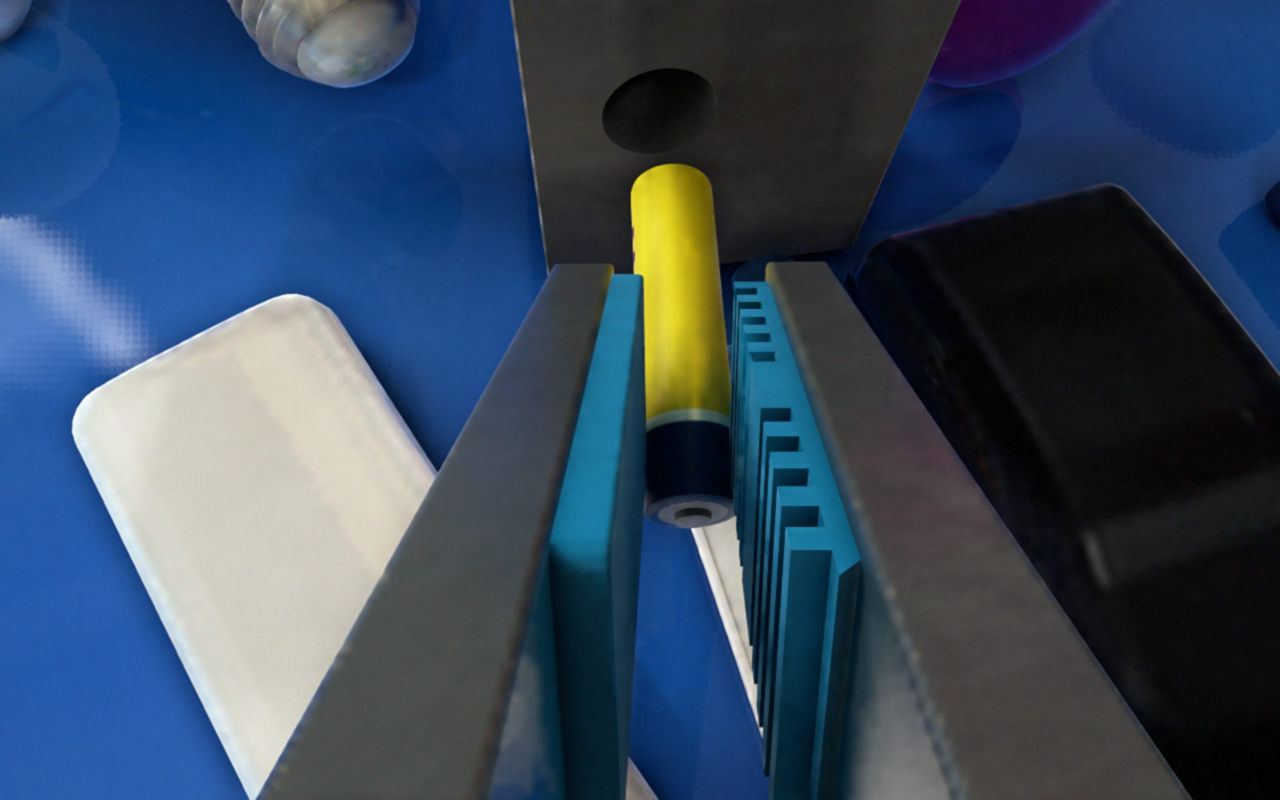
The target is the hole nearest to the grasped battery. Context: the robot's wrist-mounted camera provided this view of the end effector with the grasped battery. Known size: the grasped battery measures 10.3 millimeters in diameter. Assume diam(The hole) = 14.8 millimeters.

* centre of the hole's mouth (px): [659, 113]
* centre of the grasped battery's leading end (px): [671, 190]
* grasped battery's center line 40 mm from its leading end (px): [690, 483]
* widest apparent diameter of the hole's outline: 117 px
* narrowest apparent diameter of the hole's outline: 82 px
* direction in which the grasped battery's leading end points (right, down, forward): [-0.03, -0.89, 0.46]
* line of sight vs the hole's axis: 48°
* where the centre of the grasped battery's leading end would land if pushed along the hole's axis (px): [659, 135]
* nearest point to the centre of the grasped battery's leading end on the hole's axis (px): [671, 169]

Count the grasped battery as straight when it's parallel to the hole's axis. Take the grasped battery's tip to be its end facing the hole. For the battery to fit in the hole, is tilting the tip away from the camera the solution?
No

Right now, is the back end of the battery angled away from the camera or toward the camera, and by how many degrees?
Toward the camera, 4 degrees

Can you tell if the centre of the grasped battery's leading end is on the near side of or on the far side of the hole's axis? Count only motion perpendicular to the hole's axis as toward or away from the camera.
far side

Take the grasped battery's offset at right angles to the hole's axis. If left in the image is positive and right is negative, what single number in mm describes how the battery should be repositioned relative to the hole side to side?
-0.6 mm

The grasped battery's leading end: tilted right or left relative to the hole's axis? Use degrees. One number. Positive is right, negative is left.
6

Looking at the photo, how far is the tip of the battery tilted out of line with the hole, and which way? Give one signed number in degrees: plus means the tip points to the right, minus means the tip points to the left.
6°
